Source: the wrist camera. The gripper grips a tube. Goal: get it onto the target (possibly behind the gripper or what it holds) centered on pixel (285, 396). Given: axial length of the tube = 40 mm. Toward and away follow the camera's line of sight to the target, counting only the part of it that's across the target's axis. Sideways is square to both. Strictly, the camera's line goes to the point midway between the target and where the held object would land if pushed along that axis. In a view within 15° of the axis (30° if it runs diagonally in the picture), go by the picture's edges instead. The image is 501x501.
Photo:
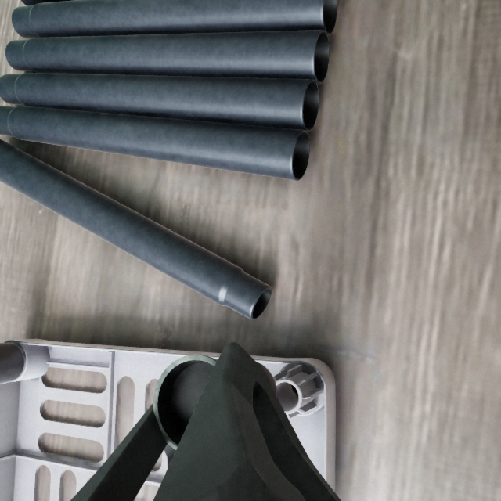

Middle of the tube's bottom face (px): [248, 391]
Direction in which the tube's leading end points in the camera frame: [0.38, 0.18, 0.91]
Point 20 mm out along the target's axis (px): [268, 406]
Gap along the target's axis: 29.5 mm
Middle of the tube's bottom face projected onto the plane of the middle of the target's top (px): [276, 379]

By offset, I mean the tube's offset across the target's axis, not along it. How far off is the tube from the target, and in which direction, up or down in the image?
7.8 mm up

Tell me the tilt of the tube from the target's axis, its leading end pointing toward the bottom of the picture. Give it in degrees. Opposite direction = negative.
5

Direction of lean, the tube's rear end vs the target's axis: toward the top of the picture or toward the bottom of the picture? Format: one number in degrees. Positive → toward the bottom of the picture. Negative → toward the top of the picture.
-5
